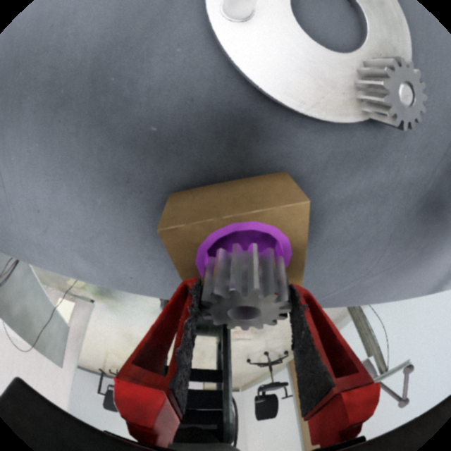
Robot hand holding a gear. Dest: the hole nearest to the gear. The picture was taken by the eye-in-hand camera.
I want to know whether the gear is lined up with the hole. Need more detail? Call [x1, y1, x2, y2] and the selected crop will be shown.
[150, 200, 310, 360]
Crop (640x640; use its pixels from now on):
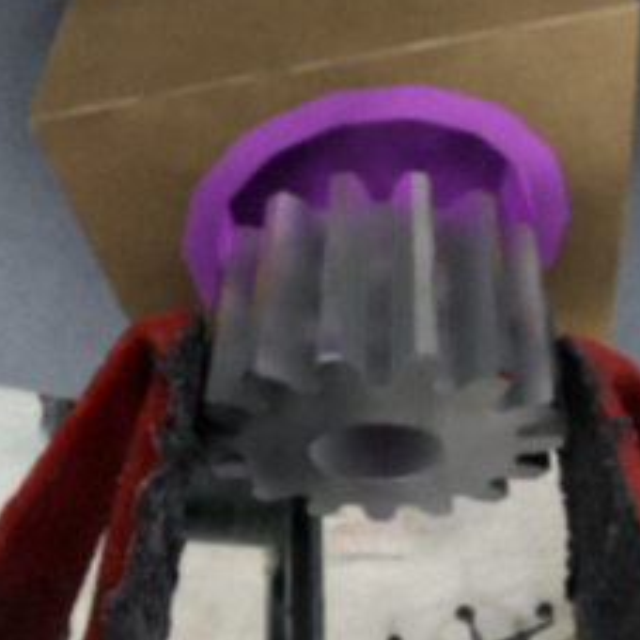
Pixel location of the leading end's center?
(382, 283)
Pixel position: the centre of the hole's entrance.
(378, 246)
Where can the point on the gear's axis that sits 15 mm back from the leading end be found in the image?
(380, 381)
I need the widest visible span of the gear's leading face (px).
322
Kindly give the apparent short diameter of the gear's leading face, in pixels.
200
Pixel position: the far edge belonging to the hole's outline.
(394, 341)
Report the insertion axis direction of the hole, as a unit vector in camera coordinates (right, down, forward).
[-0.05, -0.58, 0.81]
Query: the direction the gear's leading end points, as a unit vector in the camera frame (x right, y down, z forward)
[0.08, -0.63, 0.77]
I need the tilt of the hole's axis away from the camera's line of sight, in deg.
46
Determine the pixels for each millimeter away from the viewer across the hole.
5.0
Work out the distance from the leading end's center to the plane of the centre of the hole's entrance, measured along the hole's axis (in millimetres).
7.3
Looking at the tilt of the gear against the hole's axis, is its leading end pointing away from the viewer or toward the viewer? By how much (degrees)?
3 degrees toward
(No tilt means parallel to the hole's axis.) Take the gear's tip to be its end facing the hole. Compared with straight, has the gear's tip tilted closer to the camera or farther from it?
Closer to the camera.
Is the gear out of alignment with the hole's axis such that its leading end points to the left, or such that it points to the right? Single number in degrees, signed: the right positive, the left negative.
8
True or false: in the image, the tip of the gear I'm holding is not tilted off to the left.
True
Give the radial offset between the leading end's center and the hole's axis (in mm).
0.7
